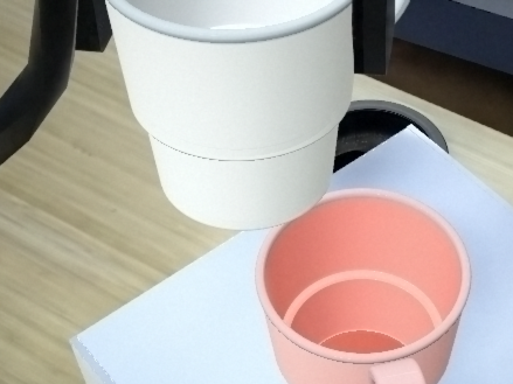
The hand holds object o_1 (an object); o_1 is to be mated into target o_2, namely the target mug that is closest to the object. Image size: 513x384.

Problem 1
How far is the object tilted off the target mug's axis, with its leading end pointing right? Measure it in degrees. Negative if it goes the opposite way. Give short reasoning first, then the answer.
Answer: Leading end at (246, 174)
50 mm back along its center line: (237, 17)
If it were straight, that would be at (229, 32)
The difference has a component of 7.8 px right
At about 4.21 px/mm, that's 7.8 / 4.21 = 1.9 mm
Its back end leans asin(1.9 / 50) = 2° that way, so its leading end points left
Answer: -2

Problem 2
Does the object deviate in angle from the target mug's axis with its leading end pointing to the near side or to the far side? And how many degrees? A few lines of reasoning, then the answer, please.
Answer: If it were straight, the object would be seen about 42° from end-on
It's seen about 49° from end-on
Its back end leans 49 - 42 = 7° to the far side, so its leading end points to the near side
Answer: near side, 7°

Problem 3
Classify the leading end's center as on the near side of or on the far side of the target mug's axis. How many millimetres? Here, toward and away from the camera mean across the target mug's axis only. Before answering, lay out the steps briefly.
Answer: Leading end at (246, 174), target mug at (363, 268)
Gap along the axis ≈ 27.7 mm
Pushed straight in, it lands at (254, 237)
Its miss has a component of 37.6 px to the far side
Scale that way ≈ 2.71 px/mm
Offset = 37.6 / 2.71 = 13.9 mm
Answer: far side, 13.9 mm
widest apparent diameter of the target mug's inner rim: 198 px
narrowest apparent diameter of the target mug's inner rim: 157 px
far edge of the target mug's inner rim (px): (355, 193)
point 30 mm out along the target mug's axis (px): (363, 200)
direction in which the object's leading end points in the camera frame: [-0.02, 0.68, 0.73]
